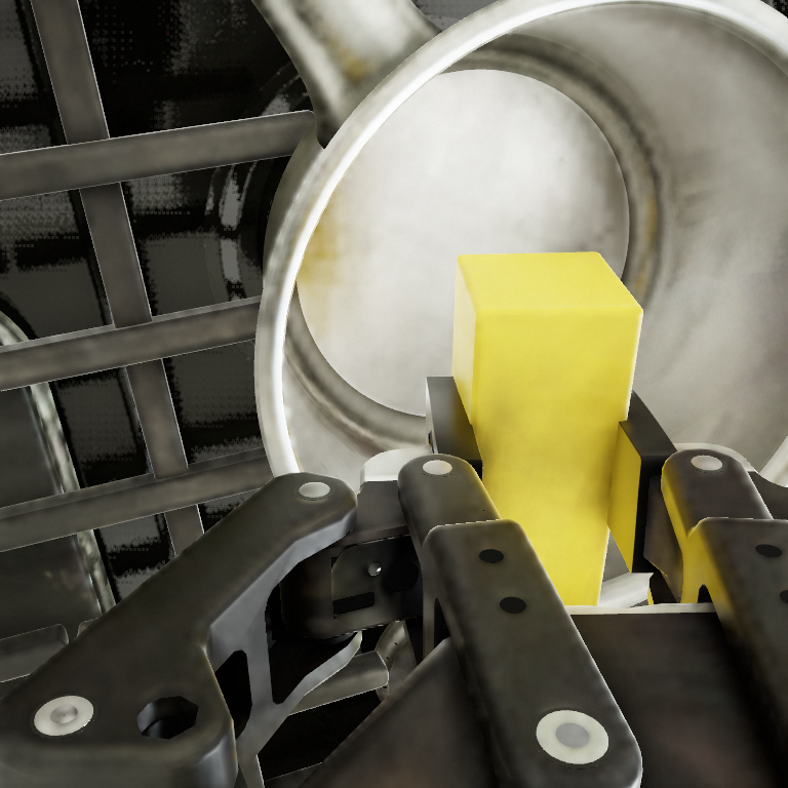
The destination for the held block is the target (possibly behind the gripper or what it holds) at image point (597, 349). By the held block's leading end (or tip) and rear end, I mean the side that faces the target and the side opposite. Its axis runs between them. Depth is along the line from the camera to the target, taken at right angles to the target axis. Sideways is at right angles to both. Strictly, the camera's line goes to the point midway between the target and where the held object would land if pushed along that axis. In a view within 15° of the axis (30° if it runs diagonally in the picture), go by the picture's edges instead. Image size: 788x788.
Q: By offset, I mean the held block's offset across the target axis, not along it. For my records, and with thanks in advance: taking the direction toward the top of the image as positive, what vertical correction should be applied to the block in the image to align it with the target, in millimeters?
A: +25 mm
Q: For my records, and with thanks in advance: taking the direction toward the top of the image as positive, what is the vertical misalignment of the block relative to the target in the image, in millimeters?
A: -25 mm
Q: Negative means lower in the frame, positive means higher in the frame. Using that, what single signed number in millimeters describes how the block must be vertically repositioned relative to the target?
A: +25 mm
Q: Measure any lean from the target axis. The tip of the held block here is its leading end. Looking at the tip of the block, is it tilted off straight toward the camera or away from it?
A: Away
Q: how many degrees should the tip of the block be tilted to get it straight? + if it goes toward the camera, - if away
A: +8°
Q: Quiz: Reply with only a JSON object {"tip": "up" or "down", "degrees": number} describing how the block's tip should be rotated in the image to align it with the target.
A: {"tip": "down", "degrees": 11}
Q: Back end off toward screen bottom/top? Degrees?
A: Toward screen bottom, 11°
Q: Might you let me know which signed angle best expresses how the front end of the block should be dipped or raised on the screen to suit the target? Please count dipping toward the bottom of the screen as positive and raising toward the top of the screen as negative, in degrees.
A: +11°
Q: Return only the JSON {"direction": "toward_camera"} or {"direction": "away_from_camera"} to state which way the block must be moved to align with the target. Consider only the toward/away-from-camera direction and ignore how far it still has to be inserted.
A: {"direction": "away_from_camera"}
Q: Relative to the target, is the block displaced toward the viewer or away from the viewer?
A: Toward the viewer
